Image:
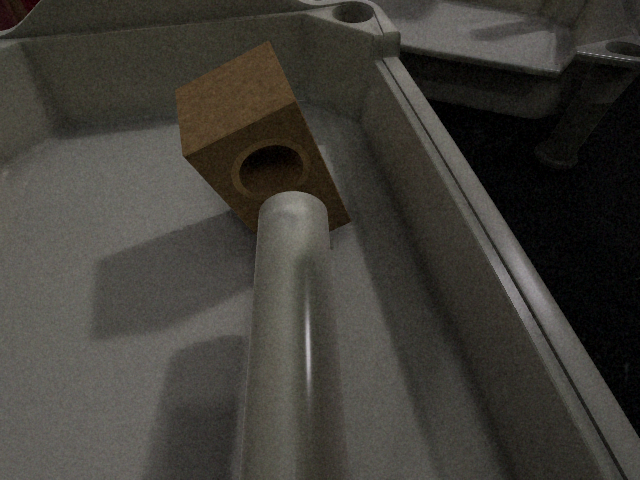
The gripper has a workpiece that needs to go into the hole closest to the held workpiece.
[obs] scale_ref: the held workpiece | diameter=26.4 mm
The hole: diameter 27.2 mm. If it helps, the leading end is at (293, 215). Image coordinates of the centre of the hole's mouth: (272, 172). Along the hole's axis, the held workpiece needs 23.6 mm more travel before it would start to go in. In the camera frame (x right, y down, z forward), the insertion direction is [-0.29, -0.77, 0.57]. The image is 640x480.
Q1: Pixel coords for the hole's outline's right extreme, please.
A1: (302, 162)

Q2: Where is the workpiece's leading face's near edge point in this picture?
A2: (286, 190)

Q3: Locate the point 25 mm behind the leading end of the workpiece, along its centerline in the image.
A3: (293, 268)

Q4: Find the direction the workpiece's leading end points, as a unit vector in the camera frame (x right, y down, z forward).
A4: [-0.05, -0.78, 0.62]

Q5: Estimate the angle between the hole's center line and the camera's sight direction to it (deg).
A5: 43

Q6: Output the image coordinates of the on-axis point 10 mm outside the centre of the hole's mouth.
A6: (277, 188)

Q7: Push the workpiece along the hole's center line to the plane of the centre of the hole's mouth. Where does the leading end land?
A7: (279, 174)

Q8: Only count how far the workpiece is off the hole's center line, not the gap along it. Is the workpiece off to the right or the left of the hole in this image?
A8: The right

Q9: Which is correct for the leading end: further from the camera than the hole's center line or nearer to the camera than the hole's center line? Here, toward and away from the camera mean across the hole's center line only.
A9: further

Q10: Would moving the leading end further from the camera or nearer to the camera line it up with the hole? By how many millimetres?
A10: 2.7 mm nearer

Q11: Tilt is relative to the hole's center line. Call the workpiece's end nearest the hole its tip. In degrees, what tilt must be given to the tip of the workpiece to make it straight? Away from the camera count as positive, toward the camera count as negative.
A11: -4°

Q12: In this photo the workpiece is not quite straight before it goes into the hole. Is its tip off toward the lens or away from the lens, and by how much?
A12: Away from the lens, 4°

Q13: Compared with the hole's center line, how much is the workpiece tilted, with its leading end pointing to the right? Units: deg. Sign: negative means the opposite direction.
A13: 13

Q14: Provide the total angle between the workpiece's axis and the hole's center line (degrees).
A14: 14
